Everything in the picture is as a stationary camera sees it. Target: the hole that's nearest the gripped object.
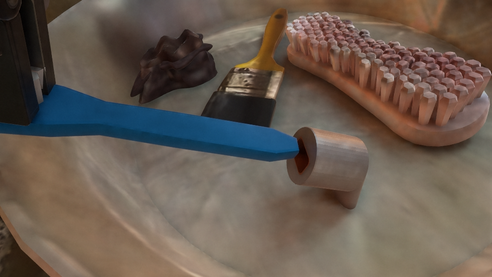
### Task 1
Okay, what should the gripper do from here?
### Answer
Turn the gripped object 8 deg anticlockwise, as seen from its tail end. Move the gripped object 2.9 mm toward the bottom of the picture and 1.9 mm further from the camera. Then slide it straight in.
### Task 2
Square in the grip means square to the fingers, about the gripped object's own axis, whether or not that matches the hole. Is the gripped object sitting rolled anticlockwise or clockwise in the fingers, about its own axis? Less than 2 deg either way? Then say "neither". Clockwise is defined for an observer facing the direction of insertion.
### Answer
Clockwise
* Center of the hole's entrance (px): [300, 155]
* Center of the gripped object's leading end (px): [295, 148]
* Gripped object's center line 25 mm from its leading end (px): [248, 141]
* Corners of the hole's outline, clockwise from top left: [300, 136], [309, 161], [299, 175], [291, 149]
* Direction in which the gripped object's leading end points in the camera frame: [0.94, 0.15, 0.30]
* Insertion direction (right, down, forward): [0.94, 0.17, 0.31]
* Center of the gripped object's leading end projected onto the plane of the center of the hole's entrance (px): [303, 150]
